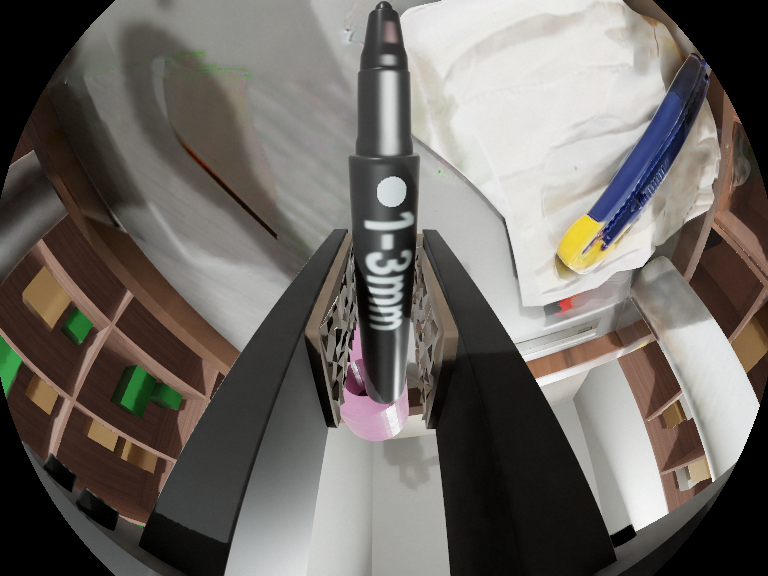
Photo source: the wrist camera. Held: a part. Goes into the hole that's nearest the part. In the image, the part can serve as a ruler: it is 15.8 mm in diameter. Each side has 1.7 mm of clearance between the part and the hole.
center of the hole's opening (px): [364, 376]
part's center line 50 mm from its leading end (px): [384, 292]
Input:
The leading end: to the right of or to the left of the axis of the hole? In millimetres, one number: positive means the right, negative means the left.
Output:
+6.7
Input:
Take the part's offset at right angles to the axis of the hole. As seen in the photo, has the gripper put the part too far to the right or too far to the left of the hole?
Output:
It has put it too far to the right.
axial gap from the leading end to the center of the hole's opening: 2.0 mm
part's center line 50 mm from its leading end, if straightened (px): [365, 307]
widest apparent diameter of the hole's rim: 44 px
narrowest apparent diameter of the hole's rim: 38 px
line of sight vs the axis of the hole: 30°
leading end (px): [384, 389]
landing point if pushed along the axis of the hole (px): [385, 391]
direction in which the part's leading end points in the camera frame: [0.00, 0.80, 0.59]
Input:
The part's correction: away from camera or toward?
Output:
Away from the camera.
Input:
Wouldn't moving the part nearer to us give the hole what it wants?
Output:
No
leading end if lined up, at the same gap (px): [363, 374]
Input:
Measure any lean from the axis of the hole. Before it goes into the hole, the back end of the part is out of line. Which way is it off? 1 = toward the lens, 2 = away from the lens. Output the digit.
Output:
2
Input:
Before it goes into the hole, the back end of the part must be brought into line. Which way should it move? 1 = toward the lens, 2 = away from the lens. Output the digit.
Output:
1
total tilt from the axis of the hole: 9°
